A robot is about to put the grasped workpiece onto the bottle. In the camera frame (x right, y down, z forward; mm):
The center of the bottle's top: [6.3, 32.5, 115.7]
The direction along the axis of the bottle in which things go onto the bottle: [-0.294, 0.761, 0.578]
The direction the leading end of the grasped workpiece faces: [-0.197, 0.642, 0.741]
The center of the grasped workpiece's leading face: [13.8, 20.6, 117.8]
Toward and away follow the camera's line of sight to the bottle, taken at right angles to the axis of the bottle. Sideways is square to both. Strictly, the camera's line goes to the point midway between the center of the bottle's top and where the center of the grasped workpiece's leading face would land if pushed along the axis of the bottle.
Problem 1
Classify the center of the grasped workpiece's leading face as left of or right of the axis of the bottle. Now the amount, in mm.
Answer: Right, 0.4 mm

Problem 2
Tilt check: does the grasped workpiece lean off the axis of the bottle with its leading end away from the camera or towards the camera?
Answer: Away

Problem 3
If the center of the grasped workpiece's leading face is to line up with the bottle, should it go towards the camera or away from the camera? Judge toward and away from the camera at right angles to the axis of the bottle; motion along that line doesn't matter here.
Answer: Towards
